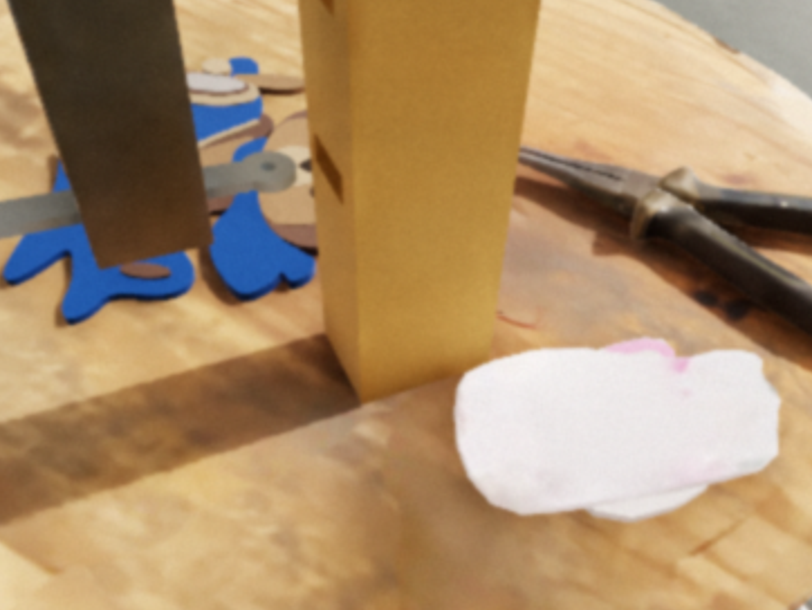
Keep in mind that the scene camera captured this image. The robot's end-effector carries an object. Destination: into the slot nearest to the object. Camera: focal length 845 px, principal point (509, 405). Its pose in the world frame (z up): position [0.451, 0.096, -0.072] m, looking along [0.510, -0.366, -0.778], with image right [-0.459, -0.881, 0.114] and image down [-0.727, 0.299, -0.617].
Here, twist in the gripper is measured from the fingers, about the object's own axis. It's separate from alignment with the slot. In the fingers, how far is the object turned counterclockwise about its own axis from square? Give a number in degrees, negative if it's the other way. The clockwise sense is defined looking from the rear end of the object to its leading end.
2

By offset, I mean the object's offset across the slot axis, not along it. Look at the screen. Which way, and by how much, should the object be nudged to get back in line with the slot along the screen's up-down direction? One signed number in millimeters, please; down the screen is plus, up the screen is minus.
+1.8 mm

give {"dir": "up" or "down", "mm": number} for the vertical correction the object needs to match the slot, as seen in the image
{"dir": "down", "mm": 1.8}

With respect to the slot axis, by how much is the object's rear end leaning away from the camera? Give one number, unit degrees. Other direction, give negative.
-1

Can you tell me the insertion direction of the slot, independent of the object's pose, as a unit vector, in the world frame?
[0.00, -1.00, 0.00]

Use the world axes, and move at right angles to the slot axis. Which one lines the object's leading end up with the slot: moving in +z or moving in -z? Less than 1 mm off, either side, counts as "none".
-z

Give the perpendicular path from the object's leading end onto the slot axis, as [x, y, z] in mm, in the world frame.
[-0.3, 0.0, -2.0]

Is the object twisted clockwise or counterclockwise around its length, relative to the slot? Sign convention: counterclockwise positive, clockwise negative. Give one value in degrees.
2

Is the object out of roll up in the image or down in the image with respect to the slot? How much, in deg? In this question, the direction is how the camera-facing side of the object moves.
up, 2°
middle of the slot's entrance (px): (328, 168)
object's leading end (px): (295, 166)
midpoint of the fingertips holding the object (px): (133, 192)
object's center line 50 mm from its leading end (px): (41, 212)
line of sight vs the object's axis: 77°
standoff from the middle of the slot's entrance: 7.3 mm
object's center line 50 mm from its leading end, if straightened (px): (43, 217)
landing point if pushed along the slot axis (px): (327, 160)
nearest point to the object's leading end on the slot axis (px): (296, 175)
